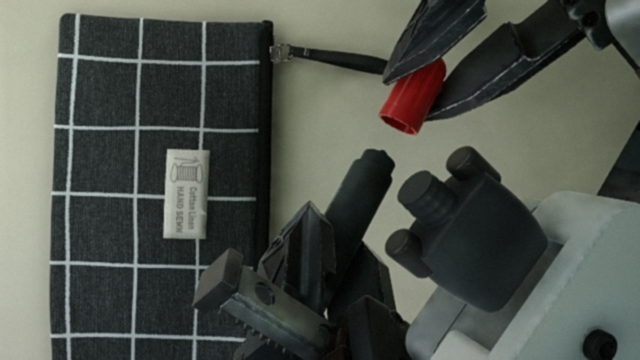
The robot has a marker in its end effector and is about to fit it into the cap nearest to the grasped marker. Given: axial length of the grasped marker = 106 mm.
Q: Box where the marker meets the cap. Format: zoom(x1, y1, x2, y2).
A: zoom(260, 80, 460, 280)
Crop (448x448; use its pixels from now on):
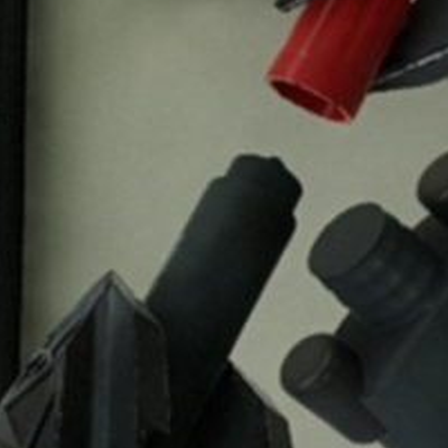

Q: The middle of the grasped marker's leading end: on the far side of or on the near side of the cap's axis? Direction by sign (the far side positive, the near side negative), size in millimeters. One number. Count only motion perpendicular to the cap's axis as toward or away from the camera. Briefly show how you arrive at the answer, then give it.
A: Leading end at (277, 158), cap at (308, 100)
Gap along the axis ≈ 12.8 mm
Pushed straight in, it lands at (308, 101)
Its miss has a component of 0.8 px to the far side
Scale that way ≈ 1.12 px/mm
Offset = 0.8 / 1.12 = 0.7 mm
Final answer: 0.7

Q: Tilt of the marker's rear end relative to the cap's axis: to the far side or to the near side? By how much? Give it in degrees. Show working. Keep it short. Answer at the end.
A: If it were straight, the marker would be seen about 81° from end-on
It's seen about 60° from end-on
Its rear end leans 81 - 60 = 21° to the near side, so its leading end points to the far side
Final answer: 21° to the near side

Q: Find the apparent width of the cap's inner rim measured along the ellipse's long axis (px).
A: 84

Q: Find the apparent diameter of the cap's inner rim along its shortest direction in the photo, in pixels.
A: 19

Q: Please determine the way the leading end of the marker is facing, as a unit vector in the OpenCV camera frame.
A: [0.47, -0.79, 0.39]

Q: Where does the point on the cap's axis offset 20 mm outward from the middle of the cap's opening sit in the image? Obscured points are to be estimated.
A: (260, 189)

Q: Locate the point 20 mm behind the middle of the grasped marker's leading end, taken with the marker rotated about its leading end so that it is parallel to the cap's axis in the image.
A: (230, 248)

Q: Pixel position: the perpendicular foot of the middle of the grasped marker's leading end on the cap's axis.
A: (277, 157)
